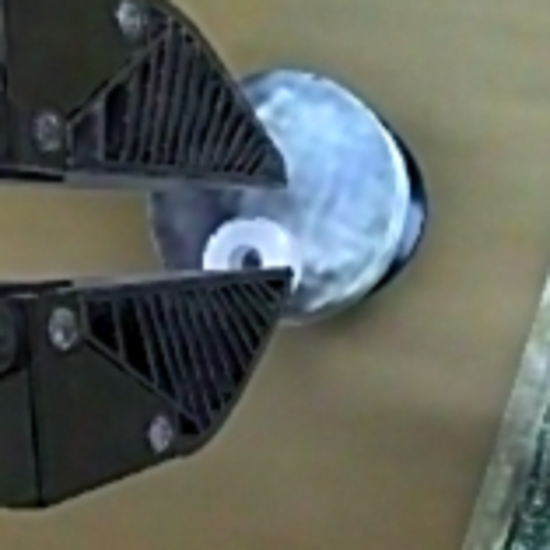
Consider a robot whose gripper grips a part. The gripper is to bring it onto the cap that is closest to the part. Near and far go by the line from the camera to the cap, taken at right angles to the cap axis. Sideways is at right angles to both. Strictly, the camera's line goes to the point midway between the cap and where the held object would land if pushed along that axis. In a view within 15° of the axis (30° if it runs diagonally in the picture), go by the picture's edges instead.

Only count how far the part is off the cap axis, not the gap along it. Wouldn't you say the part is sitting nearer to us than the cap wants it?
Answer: Yes
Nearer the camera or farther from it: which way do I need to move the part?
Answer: Farther from it.
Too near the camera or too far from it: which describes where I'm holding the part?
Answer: Too near the camera.
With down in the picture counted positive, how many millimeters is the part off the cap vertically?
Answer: 12.0 mm
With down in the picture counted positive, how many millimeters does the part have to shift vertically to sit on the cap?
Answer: -12.0 mm
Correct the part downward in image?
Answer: No
